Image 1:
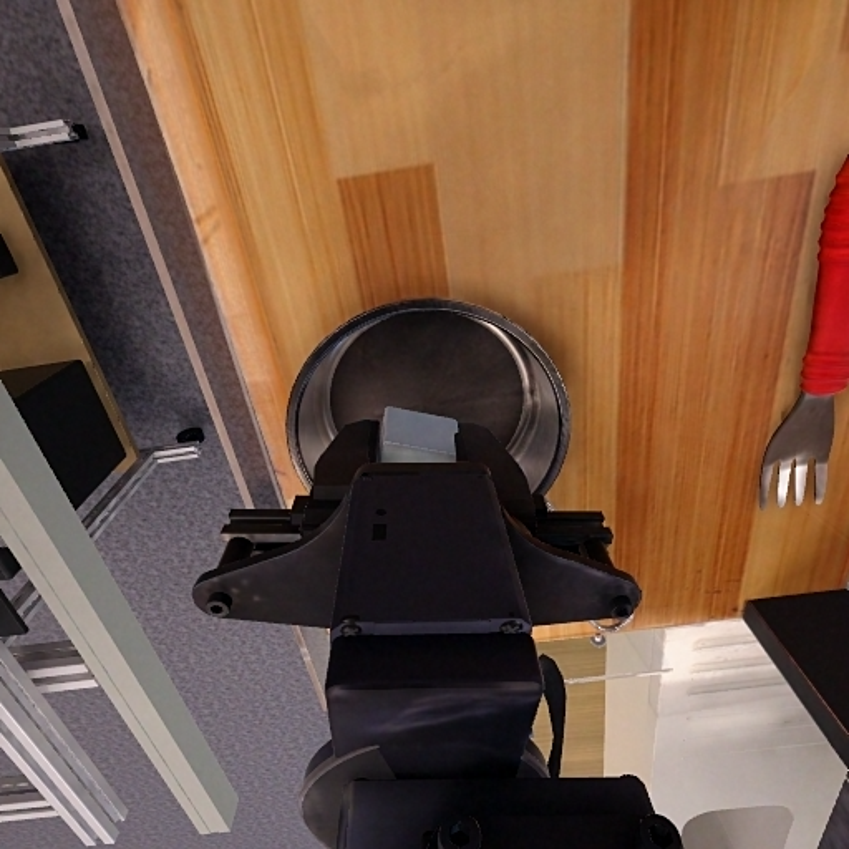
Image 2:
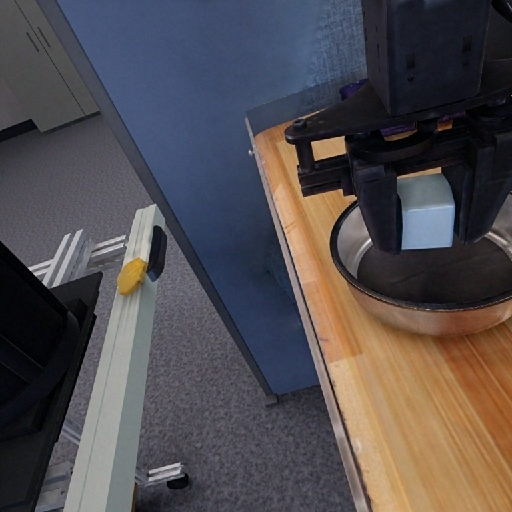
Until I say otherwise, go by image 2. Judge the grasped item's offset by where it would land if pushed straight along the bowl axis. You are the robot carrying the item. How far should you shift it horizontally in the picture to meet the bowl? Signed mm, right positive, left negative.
+4.4 mm
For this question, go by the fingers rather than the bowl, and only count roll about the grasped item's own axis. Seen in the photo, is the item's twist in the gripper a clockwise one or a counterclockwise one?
It's a clockwise twist.
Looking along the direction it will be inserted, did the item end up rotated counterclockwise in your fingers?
No
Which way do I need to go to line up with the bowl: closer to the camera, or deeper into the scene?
Deeper into the scene.
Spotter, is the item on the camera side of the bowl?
Yes
